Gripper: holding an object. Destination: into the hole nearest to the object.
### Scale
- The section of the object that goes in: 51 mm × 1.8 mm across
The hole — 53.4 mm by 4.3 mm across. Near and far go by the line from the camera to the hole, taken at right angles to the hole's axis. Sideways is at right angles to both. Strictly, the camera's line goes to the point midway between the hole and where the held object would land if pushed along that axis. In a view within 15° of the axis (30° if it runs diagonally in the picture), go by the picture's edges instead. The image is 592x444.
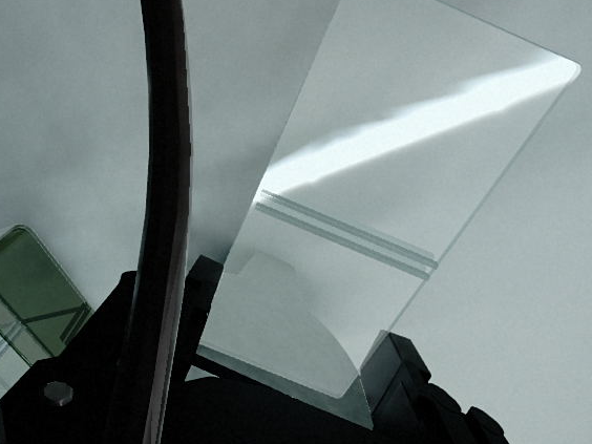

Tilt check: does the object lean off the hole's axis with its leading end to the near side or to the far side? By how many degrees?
near side, 3°
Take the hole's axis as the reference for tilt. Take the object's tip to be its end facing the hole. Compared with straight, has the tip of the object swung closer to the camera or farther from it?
closer
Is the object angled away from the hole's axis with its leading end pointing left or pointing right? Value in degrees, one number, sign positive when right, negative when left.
7
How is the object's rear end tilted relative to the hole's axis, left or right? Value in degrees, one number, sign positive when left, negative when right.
7
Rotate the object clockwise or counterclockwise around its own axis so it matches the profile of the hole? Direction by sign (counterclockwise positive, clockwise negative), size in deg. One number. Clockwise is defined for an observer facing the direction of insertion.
1
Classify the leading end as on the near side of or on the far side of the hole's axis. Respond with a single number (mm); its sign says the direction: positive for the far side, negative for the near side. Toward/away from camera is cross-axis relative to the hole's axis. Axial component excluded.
5.3
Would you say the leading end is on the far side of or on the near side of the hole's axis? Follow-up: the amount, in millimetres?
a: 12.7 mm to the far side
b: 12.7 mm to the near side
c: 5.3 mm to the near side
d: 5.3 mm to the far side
d
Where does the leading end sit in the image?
(266, 368)
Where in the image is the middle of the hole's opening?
(252, 385)
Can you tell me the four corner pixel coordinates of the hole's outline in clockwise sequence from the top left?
(177, 345), (328, 413), (327, 425), (172, 356)
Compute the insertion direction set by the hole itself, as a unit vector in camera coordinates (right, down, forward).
[-0.42, 0.74, 0.52]
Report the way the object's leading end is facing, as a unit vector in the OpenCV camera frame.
[-0.36, 0.82, 0.44]
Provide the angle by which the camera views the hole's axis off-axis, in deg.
39°
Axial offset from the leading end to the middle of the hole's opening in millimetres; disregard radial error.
3.8 mm
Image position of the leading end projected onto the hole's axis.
(258, 379)
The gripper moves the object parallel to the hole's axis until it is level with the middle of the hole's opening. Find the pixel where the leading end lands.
(261, 375)
